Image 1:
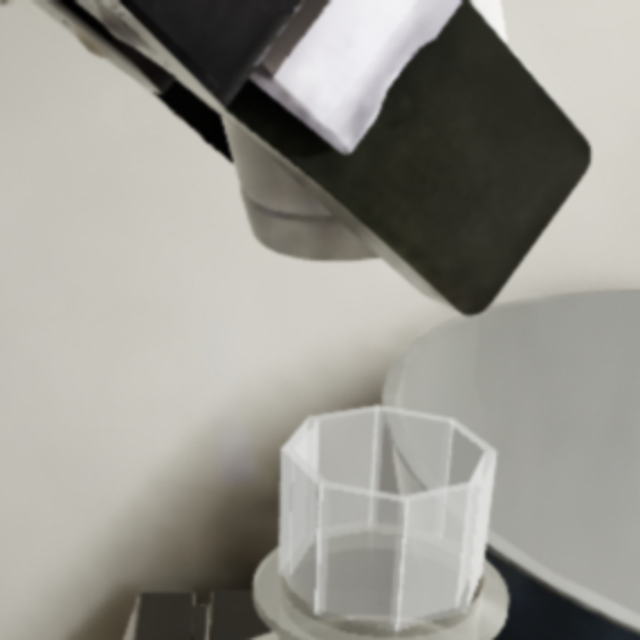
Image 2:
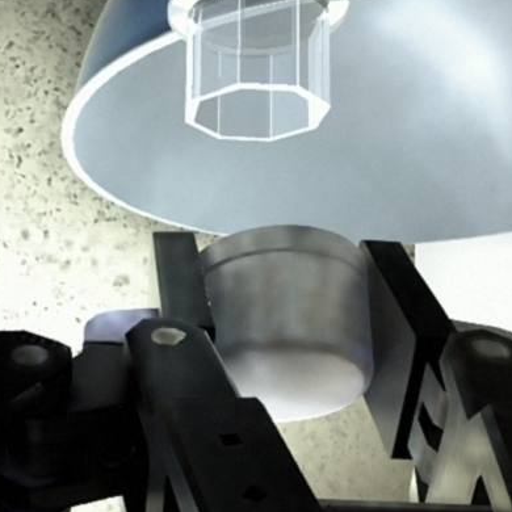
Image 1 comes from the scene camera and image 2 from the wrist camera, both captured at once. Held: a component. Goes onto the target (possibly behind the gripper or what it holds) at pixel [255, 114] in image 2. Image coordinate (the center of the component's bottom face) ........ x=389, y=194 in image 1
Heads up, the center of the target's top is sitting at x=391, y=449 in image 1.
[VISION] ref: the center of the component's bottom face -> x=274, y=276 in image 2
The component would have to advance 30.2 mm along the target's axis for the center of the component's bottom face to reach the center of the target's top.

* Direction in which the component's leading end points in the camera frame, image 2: [0.03, -0.87, 0.50]
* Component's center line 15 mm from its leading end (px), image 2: x=279, y=351
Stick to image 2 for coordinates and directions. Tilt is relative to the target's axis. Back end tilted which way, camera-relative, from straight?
Toward the camera.
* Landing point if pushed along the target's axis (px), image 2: x=275, y=114
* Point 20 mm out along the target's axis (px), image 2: x=254, y=220
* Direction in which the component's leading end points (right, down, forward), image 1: [0.16, 0.74, 0.65]
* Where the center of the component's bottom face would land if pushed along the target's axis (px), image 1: x=372, y=438
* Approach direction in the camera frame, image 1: [-0.11, 0.86, 0.50]
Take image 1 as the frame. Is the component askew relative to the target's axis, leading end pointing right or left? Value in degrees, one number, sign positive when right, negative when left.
16
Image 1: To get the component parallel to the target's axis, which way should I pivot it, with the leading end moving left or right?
Left
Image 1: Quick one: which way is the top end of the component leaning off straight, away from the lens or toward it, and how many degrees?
Toward the lens, 10°
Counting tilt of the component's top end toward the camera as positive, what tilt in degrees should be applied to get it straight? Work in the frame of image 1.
-10°
